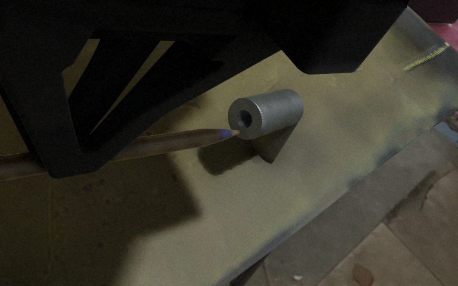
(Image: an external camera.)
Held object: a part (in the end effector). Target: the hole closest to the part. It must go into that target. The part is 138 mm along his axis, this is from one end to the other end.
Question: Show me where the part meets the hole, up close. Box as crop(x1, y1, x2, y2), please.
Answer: crop(200, 90, 300, 190)
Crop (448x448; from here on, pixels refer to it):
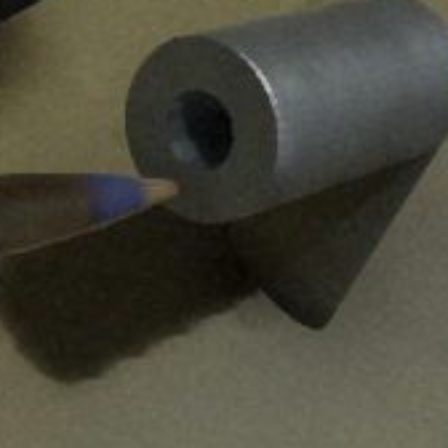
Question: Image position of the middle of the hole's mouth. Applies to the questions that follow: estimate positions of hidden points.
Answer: (199, 130)
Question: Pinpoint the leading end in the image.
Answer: (171, 188)
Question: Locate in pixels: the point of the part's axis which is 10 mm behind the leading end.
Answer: (93, 200)
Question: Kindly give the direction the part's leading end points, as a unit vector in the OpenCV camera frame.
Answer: [0.74, -0.13, 0.66]
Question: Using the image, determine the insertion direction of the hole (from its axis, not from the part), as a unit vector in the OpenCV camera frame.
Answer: [0.62, -0.21, 0.76]
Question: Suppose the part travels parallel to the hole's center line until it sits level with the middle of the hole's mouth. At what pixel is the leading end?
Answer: (197, 180)
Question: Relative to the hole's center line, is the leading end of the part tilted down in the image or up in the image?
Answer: down
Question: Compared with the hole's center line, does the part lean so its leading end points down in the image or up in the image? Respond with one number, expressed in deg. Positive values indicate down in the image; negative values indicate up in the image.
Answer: +6
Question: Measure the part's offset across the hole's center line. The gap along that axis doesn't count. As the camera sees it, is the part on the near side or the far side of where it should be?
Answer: the far side
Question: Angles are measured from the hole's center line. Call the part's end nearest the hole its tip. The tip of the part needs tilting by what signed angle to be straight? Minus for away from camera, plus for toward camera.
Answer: -8°
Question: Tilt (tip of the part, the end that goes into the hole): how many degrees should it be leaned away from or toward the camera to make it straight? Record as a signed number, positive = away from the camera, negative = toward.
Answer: 8°
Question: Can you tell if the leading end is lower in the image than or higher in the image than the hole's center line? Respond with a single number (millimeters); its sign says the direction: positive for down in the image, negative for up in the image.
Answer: +4.6
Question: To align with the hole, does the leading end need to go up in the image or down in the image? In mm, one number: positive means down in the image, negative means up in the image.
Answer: -4.6
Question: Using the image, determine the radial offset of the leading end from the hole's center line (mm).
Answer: 4.9
